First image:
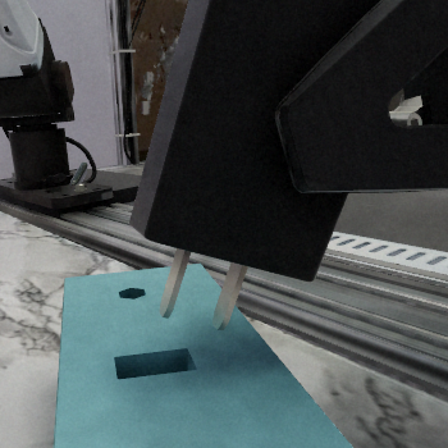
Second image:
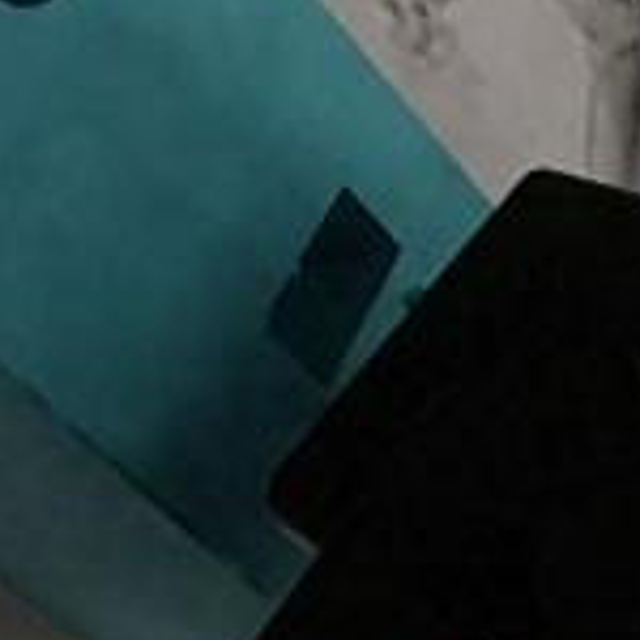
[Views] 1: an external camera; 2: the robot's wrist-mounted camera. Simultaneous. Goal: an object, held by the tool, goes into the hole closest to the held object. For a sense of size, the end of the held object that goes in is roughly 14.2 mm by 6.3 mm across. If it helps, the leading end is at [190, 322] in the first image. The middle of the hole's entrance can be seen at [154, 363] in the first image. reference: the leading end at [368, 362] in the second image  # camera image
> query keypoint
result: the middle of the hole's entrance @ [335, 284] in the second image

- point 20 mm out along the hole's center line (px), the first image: [149, 279]
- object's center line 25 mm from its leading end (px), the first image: [227, 209]
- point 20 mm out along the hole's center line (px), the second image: [496, 257]
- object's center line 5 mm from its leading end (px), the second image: [402, 377]
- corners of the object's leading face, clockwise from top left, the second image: [404, 282], [435, 319], [332, 443], [297, 407]
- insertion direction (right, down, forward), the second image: [-0.78, 0.13, 0.62]
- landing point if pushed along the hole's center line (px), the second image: [304, 370]
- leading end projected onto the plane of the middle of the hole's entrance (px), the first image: [191, 354]
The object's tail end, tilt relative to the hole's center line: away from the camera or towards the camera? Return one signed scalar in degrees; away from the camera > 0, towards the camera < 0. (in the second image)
-10
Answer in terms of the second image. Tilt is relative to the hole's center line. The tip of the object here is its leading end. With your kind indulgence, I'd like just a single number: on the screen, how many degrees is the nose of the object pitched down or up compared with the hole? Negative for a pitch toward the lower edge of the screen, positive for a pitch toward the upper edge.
+19°
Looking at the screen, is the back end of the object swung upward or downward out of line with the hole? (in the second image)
downward
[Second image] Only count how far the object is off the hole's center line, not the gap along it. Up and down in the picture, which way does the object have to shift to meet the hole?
Up
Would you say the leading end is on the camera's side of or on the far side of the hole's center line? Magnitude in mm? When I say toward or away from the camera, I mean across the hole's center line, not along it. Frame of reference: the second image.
camera's side, 5 mm
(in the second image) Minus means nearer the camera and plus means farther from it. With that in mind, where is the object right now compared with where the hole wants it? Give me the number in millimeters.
-5 mm
